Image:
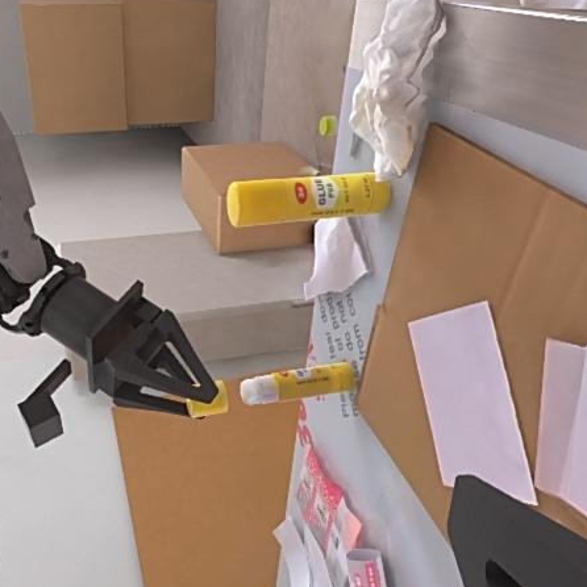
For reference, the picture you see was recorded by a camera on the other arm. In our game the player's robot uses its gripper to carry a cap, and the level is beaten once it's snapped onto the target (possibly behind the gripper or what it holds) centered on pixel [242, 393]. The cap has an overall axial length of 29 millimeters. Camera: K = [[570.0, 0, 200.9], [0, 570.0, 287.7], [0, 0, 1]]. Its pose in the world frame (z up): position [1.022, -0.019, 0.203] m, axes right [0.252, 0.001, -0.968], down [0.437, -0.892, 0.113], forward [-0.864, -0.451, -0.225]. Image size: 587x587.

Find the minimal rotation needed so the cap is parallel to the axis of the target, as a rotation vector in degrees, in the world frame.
[0, 0, 0]
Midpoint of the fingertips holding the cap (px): (211, 405)
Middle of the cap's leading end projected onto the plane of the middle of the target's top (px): (242, 392)
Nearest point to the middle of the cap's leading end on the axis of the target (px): (222, 396)
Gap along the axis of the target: 16.8 mm

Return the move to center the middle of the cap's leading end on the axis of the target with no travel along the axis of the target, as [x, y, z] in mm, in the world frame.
[-1.5, -1.4, 0.0]
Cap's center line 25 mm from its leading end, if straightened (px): (193, 400)
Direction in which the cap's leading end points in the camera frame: [0.97, -0.12, 0.23]

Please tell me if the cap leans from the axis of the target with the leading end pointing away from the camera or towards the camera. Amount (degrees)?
0°

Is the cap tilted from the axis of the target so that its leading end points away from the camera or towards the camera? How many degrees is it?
0°

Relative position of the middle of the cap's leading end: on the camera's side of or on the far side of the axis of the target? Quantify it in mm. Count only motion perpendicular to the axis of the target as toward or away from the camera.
Hard to tell from this view: probably between 6.0 mm to the camera's side and 11.0 mm to the far side. I'd look again from closer, or from another side.

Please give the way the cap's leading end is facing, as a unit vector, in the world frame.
[-0.01, 0.01, -1.00]
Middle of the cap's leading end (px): (223, 396)
